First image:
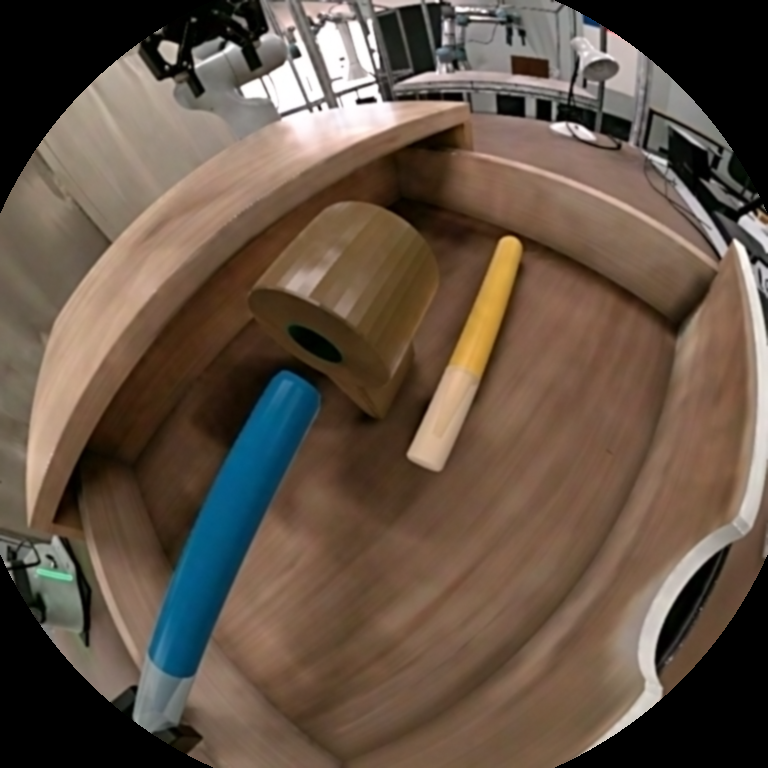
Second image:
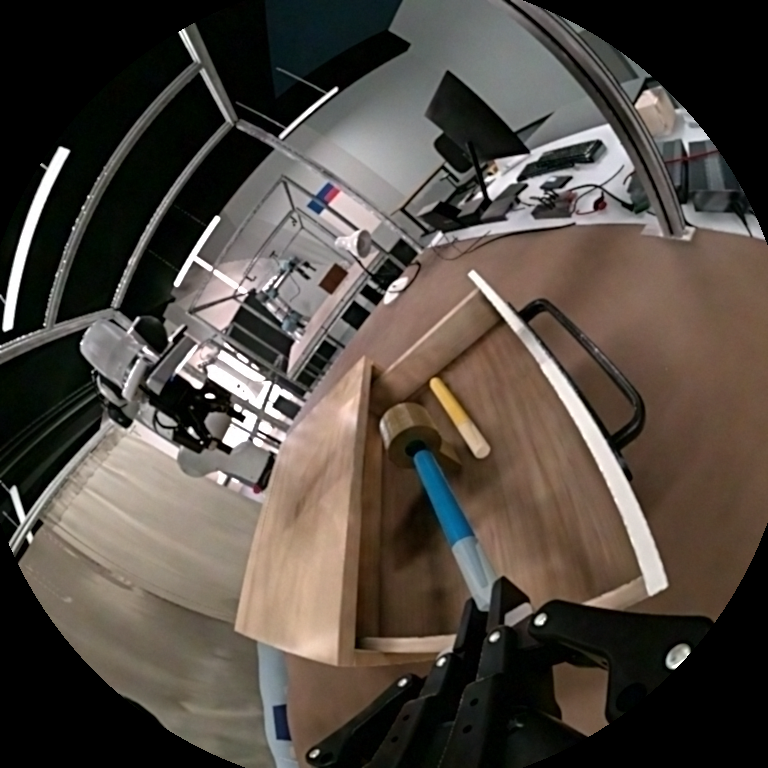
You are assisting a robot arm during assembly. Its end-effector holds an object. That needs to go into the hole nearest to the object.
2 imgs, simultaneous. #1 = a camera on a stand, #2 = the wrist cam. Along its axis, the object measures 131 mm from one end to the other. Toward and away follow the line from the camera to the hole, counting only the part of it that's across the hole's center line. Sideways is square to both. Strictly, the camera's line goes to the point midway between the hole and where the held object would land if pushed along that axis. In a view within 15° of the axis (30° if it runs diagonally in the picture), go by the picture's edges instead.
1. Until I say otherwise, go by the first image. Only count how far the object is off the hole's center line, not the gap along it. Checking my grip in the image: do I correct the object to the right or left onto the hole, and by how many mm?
Left, 2.4 mm
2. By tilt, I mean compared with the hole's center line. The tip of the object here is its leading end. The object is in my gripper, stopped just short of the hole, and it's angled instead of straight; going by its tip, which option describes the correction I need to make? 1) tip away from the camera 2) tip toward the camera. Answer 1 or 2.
2
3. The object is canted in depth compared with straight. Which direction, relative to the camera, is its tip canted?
Away from the camera
